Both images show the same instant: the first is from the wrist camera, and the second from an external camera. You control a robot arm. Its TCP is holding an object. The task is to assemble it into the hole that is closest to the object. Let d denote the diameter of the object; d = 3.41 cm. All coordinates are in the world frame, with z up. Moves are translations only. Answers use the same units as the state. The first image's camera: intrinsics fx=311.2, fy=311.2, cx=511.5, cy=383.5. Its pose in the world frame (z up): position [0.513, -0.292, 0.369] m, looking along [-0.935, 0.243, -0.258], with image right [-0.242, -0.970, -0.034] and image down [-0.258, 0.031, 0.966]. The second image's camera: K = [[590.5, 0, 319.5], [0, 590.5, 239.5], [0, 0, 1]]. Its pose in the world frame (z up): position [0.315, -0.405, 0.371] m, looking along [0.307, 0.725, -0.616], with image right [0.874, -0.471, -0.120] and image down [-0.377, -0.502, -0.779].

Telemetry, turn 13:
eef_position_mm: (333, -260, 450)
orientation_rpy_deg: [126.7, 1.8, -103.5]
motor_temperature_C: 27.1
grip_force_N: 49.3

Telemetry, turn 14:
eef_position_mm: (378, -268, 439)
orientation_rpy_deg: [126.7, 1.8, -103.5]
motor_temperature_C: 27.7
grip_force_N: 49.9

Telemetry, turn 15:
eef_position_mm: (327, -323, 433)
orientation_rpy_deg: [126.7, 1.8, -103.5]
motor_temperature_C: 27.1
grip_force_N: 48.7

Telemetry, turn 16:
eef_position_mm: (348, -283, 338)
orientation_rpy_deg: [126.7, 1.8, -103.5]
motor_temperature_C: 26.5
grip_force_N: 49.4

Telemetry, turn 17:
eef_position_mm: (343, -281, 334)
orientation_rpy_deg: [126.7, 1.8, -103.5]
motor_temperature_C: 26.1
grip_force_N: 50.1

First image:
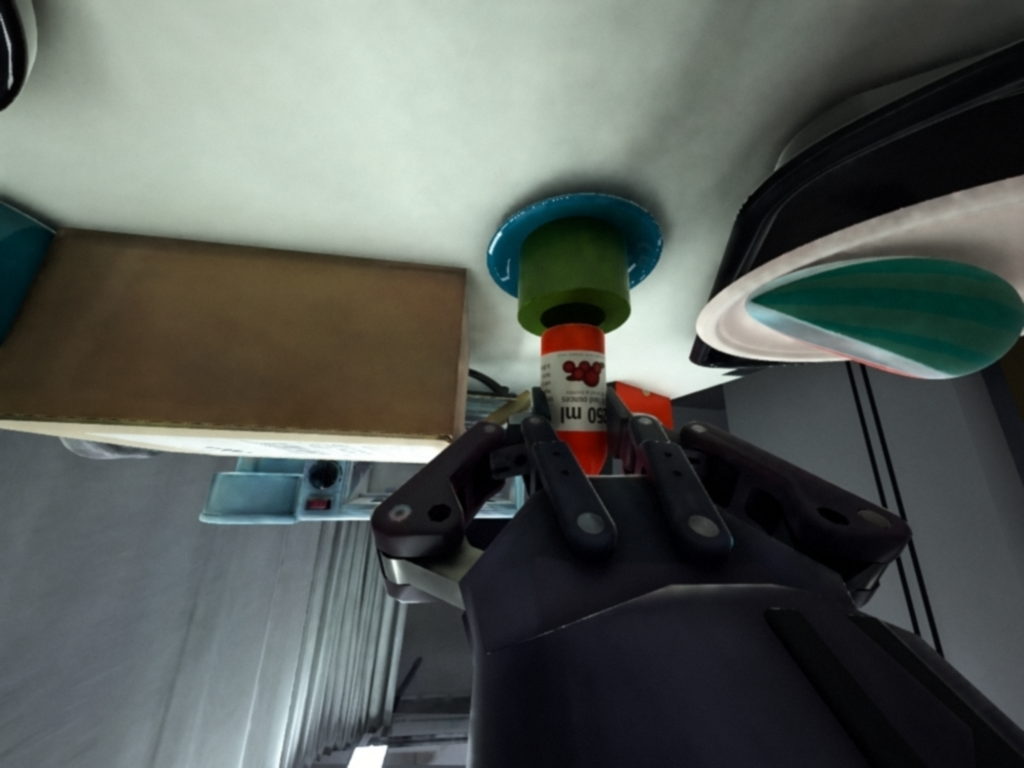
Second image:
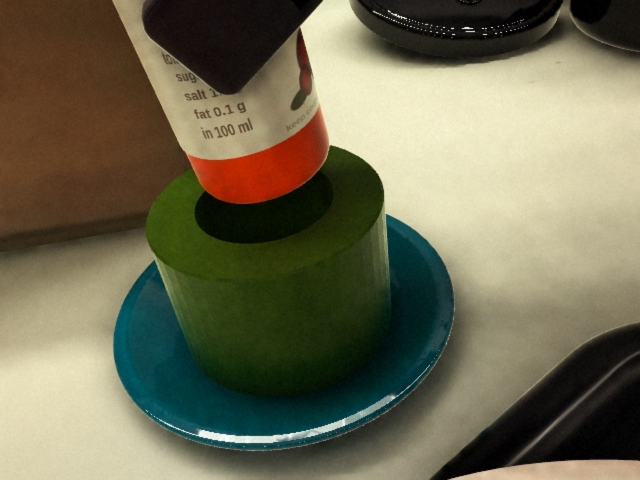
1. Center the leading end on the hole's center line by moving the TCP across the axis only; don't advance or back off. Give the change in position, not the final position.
(-2, 0, 0)
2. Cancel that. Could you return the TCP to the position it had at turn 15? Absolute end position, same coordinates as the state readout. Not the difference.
(327, -323, 433)
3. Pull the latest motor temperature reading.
26.1 C
